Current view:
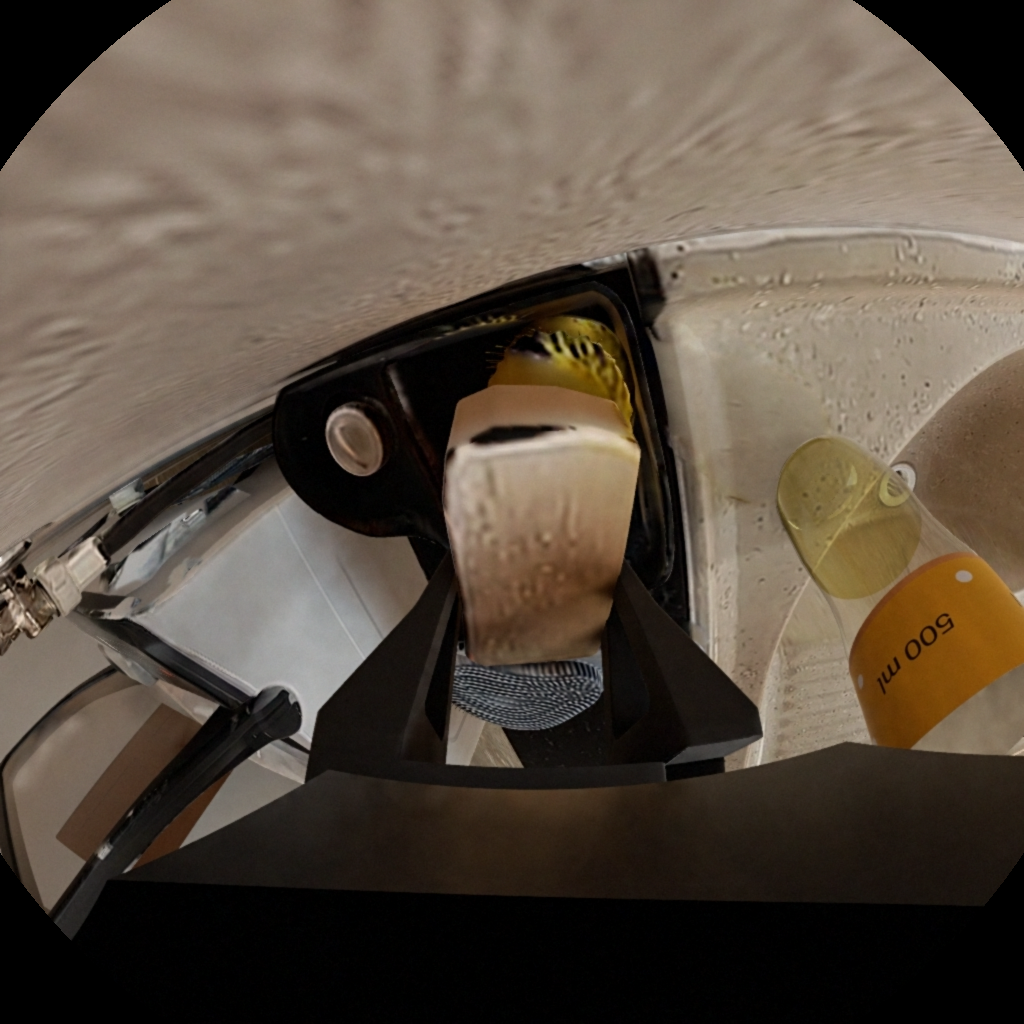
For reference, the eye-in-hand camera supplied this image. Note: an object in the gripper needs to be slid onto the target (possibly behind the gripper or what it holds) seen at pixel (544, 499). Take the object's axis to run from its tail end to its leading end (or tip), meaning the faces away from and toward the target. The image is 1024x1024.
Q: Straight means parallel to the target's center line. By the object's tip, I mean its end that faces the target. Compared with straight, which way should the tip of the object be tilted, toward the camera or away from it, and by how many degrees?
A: Away from the camera, 4°

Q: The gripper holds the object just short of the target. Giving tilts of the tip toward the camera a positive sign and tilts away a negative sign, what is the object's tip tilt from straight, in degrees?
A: +4°

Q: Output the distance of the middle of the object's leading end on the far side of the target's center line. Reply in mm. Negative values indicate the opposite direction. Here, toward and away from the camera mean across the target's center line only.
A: -5.1

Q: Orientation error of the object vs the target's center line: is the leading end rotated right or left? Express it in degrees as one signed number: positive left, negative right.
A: 16

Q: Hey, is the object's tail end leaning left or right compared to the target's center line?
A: right

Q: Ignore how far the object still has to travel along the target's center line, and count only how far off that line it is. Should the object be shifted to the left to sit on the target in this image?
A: No
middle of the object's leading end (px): (532, 513)
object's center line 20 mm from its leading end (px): (533, 557)
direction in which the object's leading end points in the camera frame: [0.02, -0.62, 0.78]
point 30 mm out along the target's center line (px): (526, 543)
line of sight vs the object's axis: 39°
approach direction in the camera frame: [0.25, -0.47, 0.84]
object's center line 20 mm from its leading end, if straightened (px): (517, 547)
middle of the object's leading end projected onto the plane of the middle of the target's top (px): (544, 486)
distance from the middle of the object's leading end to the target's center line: 5.5 mm
